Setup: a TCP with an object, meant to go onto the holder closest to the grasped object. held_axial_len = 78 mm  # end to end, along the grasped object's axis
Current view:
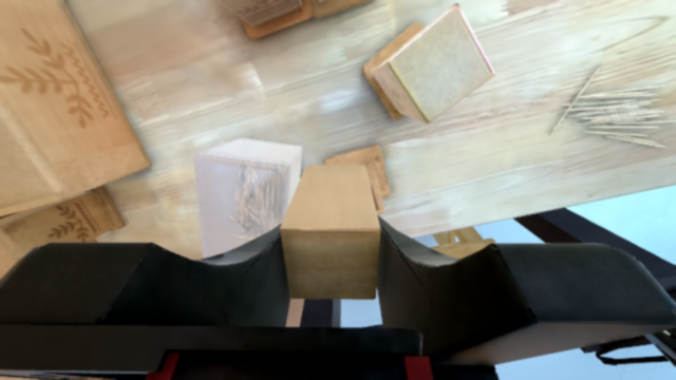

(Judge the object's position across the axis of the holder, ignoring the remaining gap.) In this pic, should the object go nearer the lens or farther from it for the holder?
Farther

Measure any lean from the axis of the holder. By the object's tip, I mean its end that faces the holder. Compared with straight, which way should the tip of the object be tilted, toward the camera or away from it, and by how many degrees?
Away from the camera, 3°

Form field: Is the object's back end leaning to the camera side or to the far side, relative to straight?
The back end leans 3° to the far side.

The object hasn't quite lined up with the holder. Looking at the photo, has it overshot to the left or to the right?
It has overshot to the left.

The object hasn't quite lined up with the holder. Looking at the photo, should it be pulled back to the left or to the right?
It should be pulled back to the right.

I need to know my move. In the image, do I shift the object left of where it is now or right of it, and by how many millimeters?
Right of it, 19.4 mm

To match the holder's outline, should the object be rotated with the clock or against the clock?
against
